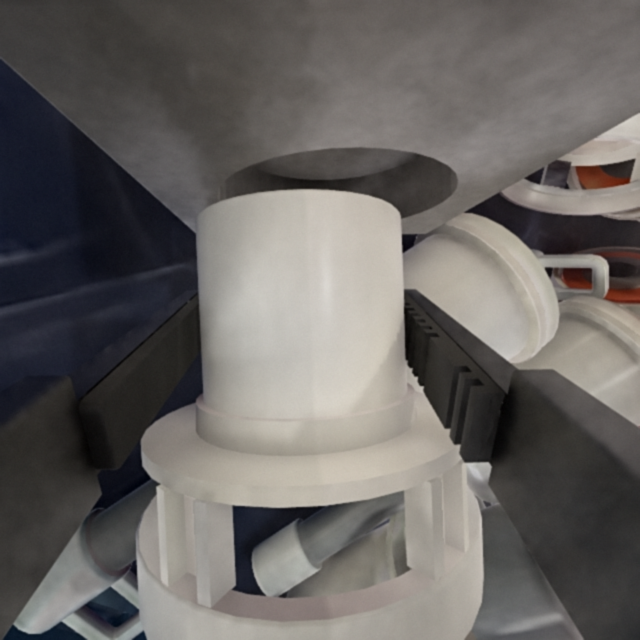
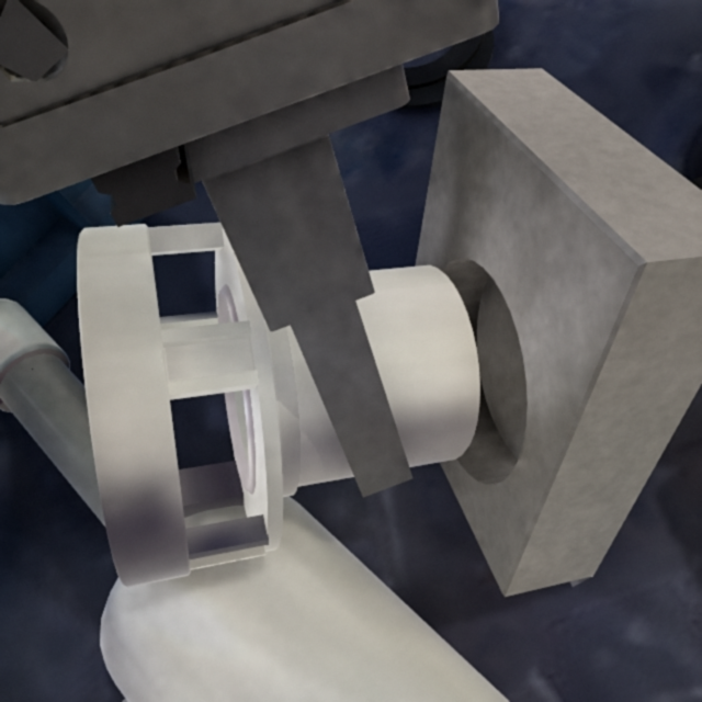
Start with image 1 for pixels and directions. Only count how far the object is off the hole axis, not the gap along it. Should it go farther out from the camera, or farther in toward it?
Farther in toward the camera, 3.3 mm.
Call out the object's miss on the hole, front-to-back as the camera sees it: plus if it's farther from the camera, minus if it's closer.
+3.3 mm
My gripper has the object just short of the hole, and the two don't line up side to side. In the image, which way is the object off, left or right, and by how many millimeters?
Left, 9.6 mm
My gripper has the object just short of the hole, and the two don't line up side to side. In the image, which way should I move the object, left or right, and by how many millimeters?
Right, 9.6 mm
